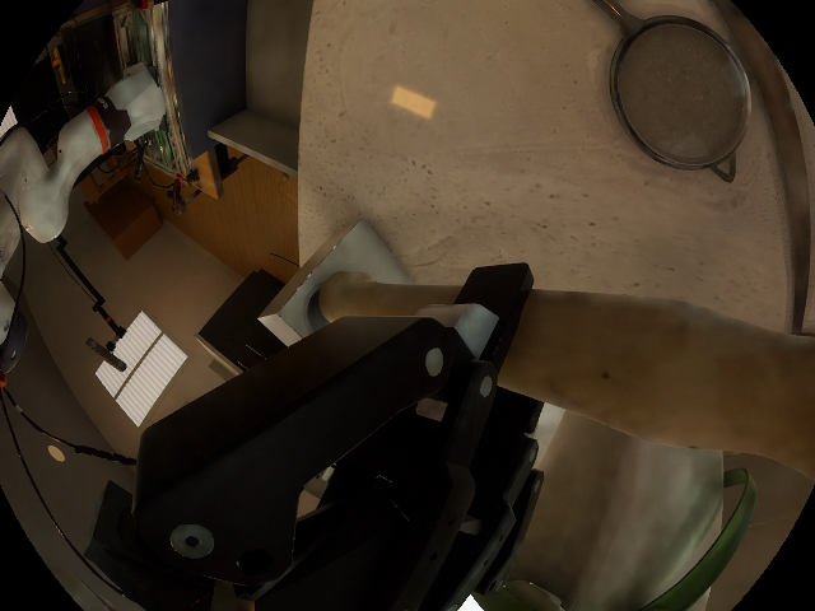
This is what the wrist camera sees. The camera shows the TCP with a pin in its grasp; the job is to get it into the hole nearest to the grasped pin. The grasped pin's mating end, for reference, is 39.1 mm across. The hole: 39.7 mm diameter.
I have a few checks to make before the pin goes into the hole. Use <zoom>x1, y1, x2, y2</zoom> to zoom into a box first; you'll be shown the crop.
<zoom>280, 170, 470, 360</zoom>
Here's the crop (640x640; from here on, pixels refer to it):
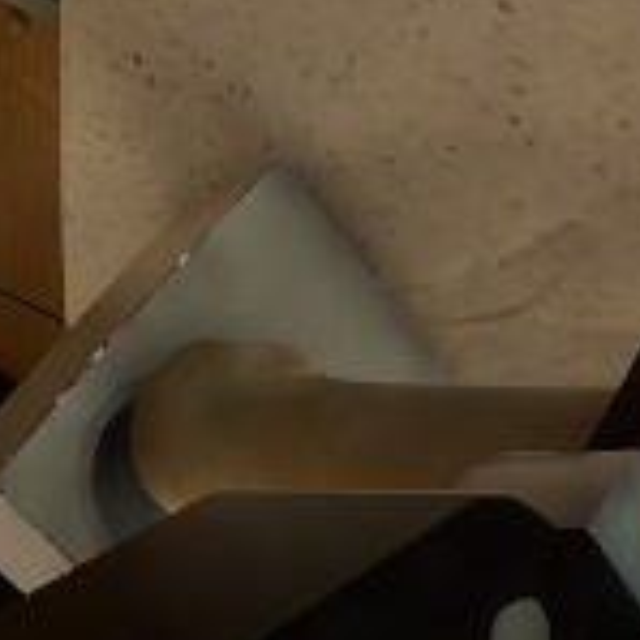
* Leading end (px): [212, 429]
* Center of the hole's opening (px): [176, 482]
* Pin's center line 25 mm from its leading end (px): [267, 442]
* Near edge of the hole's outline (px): [93, 500]
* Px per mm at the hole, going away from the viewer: 4.1
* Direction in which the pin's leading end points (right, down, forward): [-0.59, -0.12, 0.80]
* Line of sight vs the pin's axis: 25.1°
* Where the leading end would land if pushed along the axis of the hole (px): [198, 433]
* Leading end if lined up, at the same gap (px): [190, 479]

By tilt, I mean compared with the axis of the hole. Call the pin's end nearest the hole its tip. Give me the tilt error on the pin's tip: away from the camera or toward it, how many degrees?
Away from the camera, 9.8°

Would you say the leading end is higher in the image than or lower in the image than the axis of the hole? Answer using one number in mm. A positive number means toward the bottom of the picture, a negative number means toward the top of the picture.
-9.2

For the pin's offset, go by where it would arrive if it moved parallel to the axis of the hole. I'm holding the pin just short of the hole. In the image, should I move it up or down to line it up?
down

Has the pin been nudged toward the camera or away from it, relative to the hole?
Away from it

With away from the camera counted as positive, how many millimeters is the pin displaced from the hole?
7.7 mm

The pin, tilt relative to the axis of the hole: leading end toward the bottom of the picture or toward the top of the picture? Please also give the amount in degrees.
Up, 11.2°

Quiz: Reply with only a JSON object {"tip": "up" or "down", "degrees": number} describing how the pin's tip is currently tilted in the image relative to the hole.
{"tip": "up", "degrees": 11.2}
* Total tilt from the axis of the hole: 14.8°
